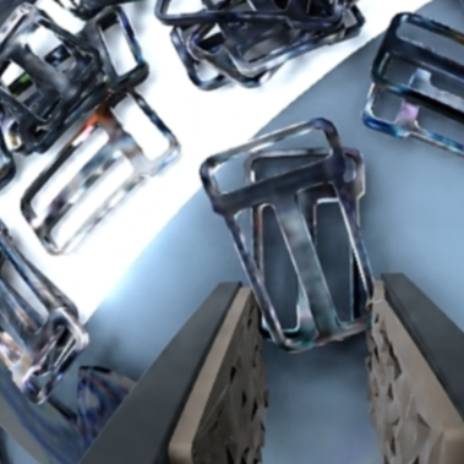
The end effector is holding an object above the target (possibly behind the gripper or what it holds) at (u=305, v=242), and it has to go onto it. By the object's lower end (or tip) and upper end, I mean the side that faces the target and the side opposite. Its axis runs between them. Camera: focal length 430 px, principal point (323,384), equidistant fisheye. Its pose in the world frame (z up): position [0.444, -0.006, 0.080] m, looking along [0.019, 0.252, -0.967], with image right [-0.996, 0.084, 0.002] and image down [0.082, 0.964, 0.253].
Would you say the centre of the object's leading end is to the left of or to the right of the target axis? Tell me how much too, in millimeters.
left, 1 mm
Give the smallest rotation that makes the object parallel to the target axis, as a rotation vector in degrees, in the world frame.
[15, 1, 0]
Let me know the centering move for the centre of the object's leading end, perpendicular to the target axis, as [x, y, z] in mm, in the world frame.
[-0.7, -0.1, 0.0]
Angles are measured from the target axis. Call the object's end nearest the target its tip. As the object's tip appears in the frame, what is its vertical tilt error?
Tip tilted up
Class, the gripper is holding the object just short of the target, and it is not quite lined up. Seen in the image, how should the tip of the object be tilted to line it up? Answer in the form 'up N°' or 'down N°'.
down 15°
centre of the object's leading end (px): (299,240)
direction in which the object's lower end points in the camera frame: [-0.04, -0.49, 0.87]
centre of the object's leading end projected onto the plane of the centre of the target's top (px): (301,243)
